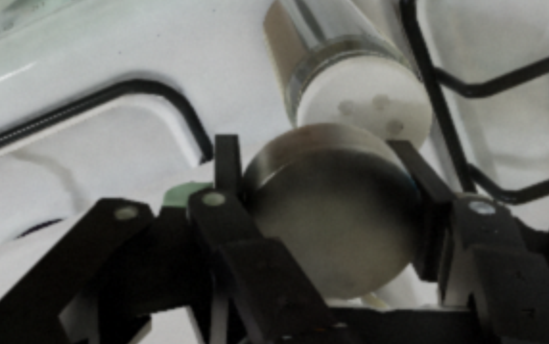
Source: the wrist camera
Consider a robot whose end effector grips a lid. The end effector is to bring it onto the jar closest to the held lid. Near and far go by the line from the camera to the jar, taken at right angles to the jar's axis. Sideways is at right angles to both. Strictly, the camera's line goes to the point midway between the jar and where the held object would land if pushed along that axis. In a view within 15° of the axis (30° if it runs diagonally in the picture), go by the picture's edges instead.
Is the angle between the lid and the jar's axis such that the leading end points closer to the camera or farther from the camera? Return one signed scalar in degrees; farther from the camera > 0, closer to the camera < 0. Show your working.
If it were straight, the lid would be seen about 36° from end-on
It's seen about 35° from end-on
Its back end leans 36 - 35 = 1° closer to the camera, so its leading end points farther from the camera
Answer: 1
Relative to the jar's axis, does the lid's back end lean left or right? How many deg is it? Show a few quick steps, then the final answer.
Leading end at [321, 197]
10 mm back along its center line: [329, 220]
If it were straight, that would be at [329, 221]
The difference has a component of 0.4 px right
At about 4.13 px/mm, that's 0.4 / 4.13 = 0.1 mm
Its back end leans asin(0.1 / 10) = 1° that way, so its leading end points left
Answer: right, 1°
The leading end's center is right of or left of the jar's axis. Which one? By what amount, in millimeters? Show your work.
Leading end at [321, 197], jar at [366, 124]
Gap along the axis ≈ 25.1 mm
Pushed straight on, it lands at [305, 148]
Its miss has a component of 65.3 px left
Scale that way ≈ 3.4 px/mm
Offset = 65.3 / 3.4 = 19.2 mm
Answer: left, 19.2 mm
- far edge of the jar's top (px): [388, 176]
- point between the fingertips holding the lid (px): [306, 164]
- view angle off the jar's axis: 31°
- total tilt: 1°
